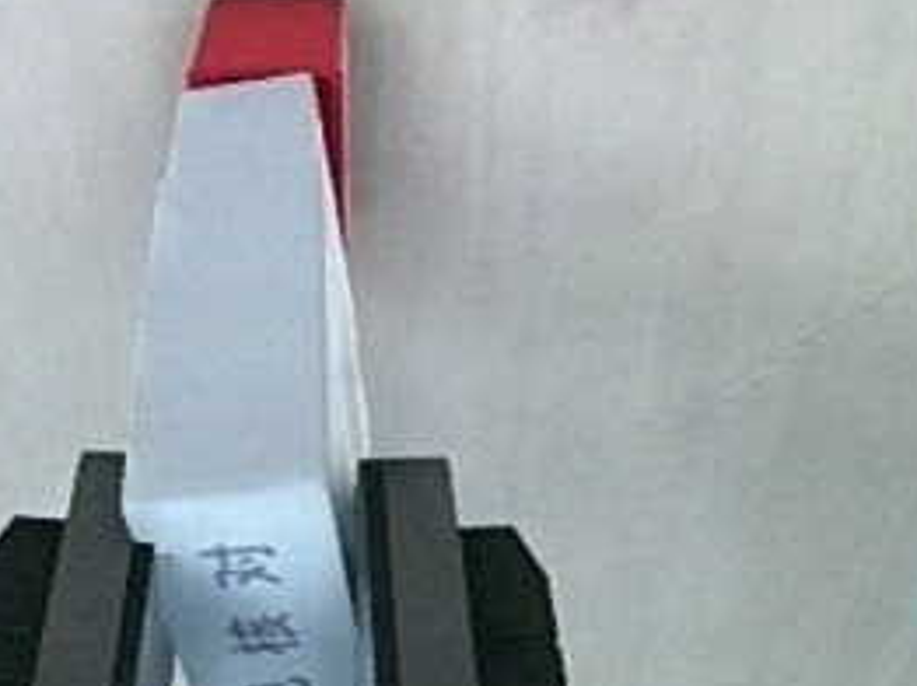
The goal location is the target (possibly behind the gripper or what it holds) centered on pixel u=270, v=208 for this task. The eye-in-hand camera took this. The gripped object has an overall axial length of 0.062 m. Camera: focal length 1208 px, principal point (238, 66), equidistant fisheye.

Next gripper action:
Swing the gripped object's rear end 4° left, pivoting on its leading end. Roll it 8° clockwise, as seen from its rear end. Then push it straight in.
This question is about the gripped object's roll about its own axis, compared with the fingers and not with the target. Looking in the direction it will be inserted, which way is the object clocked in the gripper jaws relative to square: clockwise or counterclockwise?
Counterclockwise
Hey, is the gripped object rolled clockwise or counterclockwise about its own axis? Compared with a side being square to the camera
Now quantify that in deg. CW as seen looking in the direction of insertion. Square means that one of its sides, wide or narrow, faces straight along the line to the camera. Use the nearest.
counterclockwise, 11°
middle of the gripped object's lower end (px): (271, 212)
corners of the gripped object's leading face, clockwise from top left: (178, 92), (311, 72), (354, 317), (236, 333)
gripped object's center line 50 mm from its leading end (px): (266, 530)
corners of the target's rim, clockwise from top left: (194, 74), (334, 74), (337, 326), (213, 324)
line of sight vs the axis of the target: 33°
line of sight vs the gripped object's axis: 33°
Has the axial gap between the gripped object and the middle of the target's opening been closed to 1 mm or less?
yes
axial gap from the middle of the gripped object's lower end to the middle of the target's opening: 1 mm
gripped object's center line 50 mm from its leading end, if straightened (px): (227, 530)
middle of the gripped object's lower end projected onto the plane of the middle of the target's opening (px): (272, 208)
